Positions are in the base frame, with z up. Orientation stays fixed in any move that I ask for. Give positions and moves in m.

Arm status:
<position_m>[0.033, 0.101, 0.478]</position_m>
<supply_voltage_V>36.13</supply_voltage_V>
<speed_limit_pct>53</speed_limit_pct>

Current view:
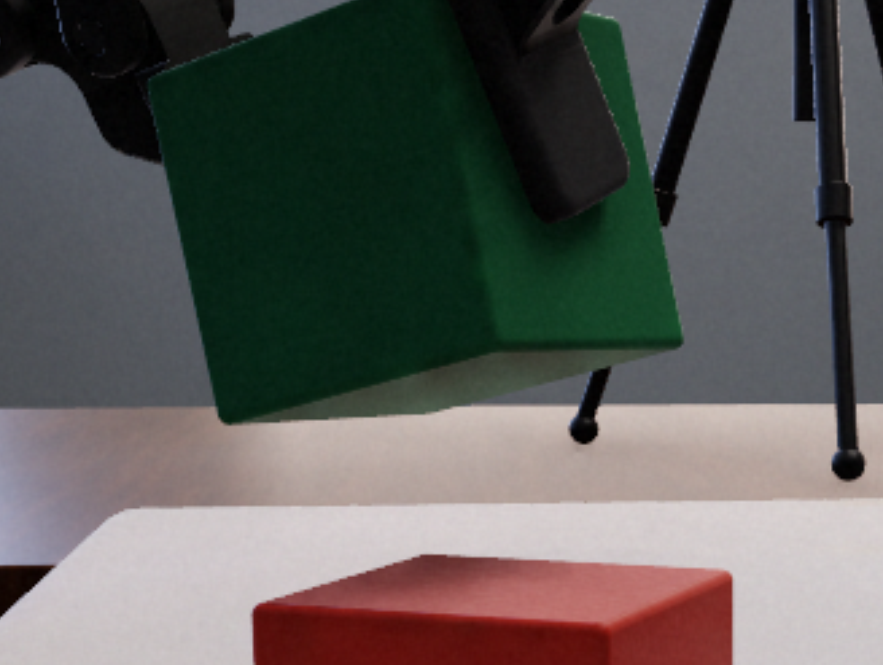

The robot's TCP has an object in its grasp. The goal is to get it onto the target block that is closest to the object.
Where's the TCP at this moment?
[0.033, 0.101, 0.478]

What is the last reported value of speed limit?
53%
